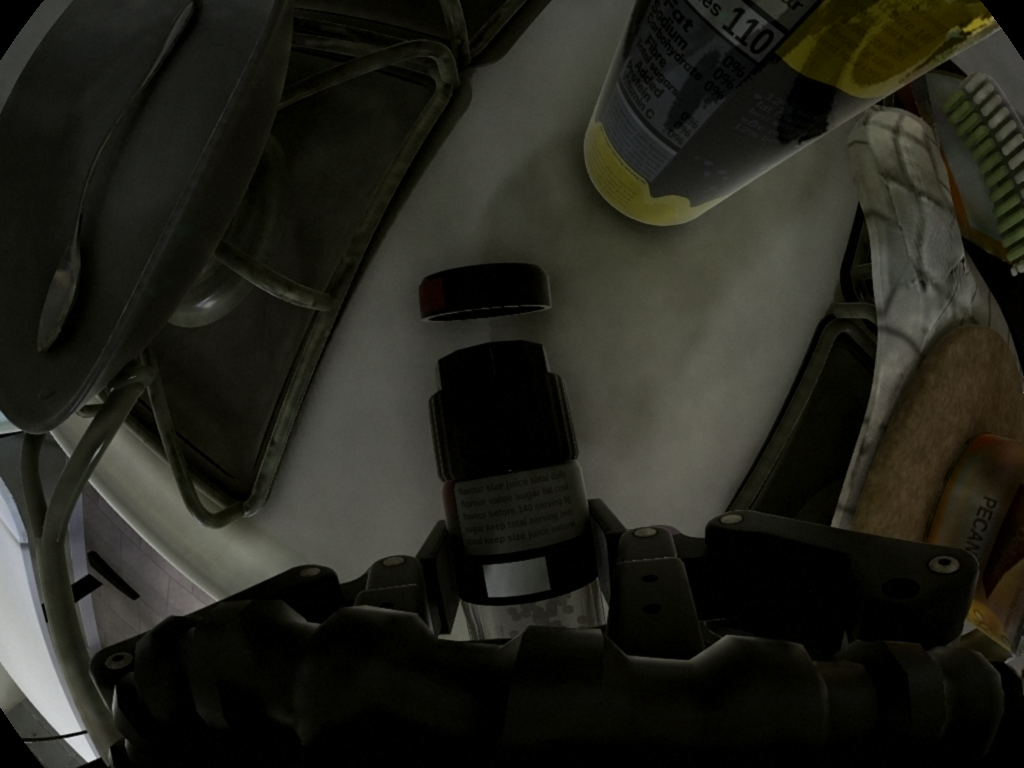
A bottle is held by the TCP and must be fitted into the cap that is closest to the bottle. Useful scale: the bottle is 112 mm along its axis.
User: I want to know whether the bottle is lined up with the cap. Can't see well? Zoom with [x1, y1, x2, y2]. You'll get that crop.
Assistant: [230, 150, 690, 610]
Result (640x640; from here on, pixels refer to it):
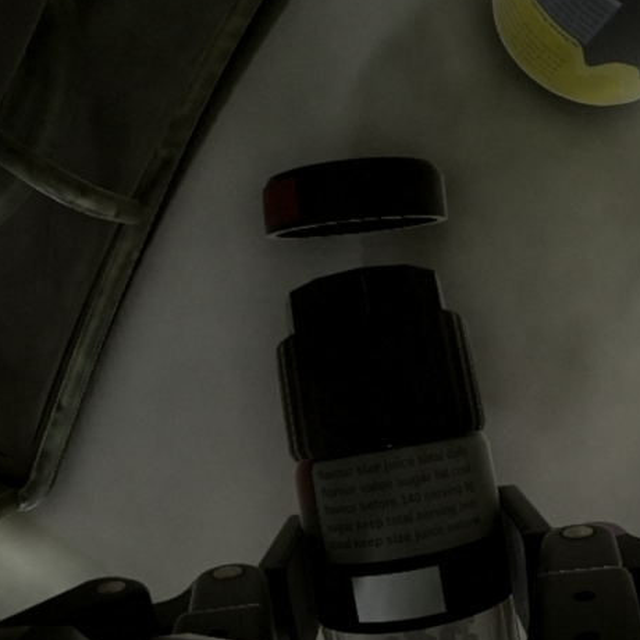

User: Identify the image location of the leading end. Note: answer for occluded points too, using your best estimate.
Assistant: [362, 292]

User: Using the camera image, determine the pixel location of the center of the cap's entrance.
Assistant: [356, 227]

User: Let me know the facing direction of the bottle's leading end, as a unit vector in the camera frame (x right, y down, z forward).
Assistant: [-0.17, -0.96, 0.22]

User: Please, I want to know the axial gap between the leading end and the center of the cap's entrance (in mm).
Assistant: 14.8

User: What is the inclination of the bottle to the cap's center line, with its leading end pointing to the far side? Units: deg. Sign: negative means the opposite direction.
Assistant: 19

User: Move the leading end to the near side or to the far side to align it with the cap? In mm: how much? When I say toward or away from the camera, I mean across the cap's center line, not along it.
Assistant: Can't tell exactly from this view: probably between 13.0 mm to the near side and 5.0 mm to the far side. A closer look or another angle would help.
